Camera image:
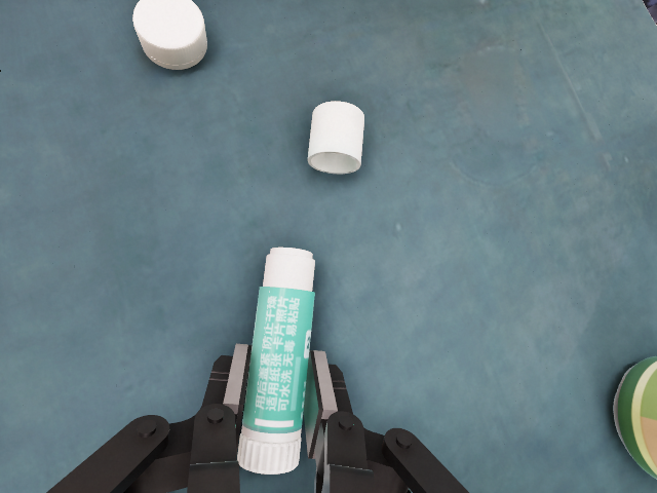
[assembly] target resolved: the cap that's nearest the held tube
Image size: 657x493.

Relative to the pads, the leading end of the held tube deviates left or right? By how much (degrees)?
0 deg
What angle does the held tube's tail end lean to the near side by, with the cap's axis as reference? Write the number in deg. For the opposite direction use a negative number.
0
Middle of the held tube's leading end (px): (291, 251)
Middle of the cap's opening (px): (334, 163)
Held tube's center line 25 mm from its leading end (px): (285, 308)
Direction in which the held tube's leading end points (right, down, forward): [0.09, -0.98, 0.19]
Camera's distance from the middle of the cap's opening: 18.1 cm
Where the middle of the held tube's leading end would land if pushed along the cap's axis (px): (302, 159)
